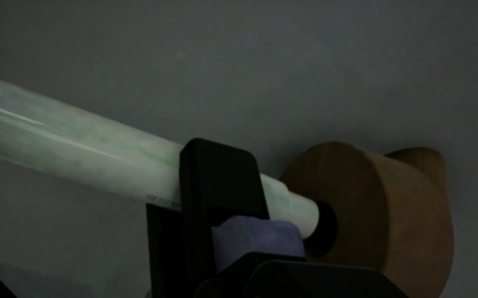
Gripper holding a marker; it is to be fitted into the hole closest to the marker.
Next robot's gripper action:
Tilt the marker's tail end 5 deg toward the bottom of the picture and 4 deg nearer to the camera, pivoting on its leading end. Shift the marker 3 mm toward the bottom of the picture and 3 mm further from the camera. Then push it straight in.
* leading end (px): (306, 219)
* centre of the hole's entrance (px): (315, 229)
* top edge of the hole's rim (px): (320, 199)
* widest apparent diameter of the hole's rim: 60 px
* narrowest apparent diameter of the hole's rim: 41 px
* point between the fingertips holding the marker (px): (200, 173)
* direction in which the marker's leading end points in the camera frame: [0.84, 0.32, 0.44]
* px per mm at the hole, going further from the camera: 2.0
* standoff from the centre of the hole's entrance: 7 mm
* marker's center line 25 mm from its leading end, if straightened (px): (243, 206)
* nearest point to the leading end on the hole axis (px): (299, 226)
